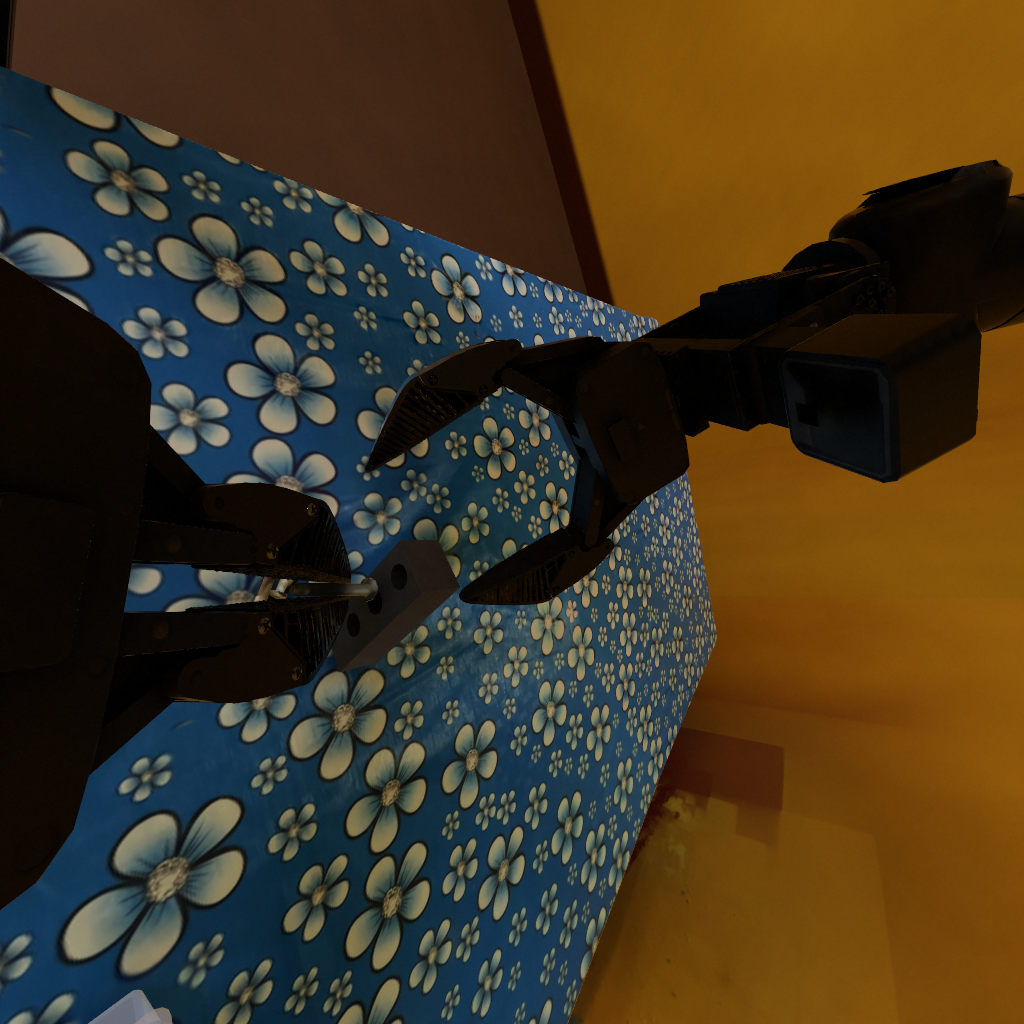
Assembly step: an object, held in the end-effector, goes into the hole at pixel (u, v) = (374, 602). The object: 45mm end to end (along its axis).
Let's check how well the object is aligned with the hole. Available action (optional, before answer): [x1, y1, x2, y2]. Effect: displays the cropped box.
[290, 500, 450, 660]
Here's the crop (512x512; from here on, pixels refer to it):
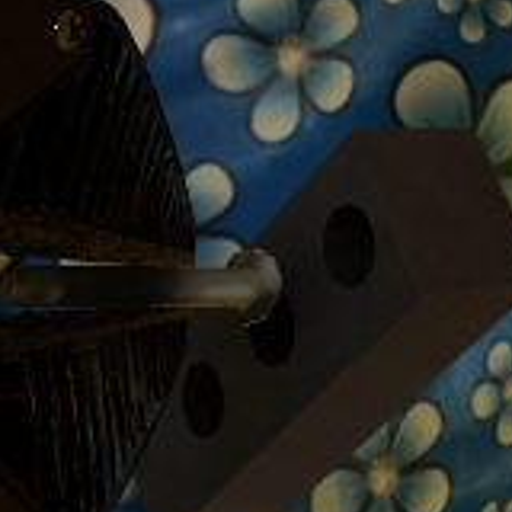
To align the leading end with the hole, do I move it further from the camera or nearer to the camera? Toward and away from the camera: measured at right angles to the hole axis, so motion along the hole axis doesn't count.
Further
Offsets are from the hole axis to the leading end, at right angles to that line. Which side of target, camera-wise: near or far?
Near.
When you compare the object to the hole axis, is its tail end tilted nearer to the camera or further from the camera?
Nearer
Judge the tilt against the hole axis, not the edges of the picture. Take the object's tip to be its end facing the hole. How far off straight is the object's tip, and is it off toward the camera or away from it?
14°, away from the camera
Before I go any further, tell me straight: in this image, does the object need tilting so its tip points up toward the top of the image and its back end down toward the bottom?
Yes
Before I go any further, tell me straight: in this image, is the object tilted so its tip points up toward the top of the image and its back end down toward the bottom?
No
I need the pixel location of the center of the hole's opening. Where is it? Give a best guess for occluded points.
[271, 326]
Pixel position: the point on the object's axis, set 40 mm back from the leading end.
[41, 286]
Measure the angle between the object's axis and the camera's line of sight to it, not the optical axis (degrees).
43 degrees
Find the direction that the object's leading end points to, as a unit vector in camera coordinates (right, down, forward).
[0.42, 0.16, 0.89]
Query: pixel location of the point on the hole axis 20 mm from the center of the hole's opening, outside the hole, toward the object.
[156, 343]
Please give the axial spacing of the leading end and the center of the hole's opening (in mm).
7 mm
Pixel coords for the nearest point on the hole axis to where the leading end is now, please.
[235, 332]
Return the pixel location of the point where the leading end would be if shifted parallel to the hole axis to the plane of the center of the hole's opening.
[298, 282]
